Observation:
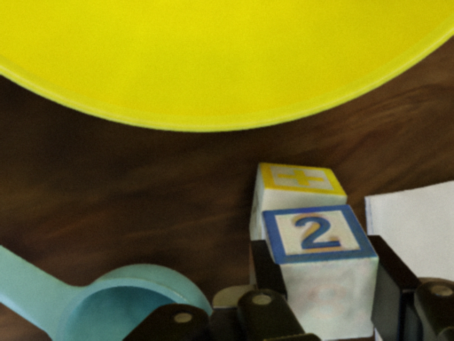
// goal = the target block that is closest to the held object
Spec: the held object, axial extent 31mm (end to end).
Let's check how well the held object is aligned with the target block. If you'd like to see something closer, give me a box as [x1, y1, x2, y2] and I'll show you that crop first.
[200, 150, 390, 340]
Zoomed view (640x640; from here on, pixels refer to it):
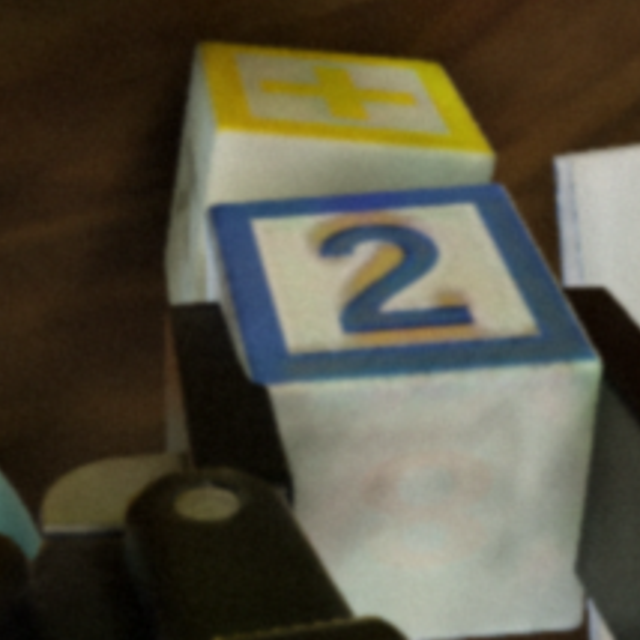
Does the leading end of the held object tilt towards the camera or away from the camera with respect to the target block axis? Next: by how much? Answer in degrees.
towards, 6°
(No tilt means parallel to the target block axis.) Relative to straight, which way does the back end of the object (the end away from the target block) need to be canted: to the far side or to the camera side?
Camera side
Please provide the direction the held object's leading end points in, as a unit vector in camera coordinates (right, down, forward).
[-0.05, -0.44, 0.90]
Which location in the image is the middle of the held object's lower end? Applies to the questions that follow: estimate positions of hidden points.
(353, 316)
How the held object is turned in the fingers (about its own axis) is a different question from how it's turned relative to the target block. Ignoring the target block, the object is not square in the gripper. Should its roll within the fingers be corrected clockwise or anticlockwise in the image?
Clockwise
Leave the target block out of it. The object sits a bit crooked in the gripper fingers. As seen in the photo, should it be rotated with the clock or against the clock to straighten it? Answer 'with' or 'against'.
with
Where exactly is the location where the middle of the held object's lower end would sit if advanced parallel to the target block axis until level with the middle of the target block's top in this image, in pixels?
(343, 287)
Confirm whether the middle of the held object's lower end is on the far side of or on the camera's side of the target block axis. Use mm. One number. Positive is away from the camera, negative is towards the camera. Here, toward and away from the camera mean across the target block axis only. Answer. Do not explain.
+2
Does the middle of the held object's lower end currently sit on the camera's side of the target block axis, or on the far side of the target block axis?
far side
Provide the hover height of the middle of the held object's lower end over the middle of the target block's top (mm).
6 mm
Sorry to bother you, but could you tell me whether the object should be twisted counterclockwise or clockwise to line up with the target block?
Clockwise
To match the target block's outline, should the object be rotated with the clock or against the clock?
with
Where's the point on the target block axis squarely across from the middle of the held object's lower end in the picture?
(343, 298)
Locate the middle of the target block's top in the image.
(334, 269)
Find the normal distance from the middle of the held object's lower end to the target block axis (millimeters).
2 mm
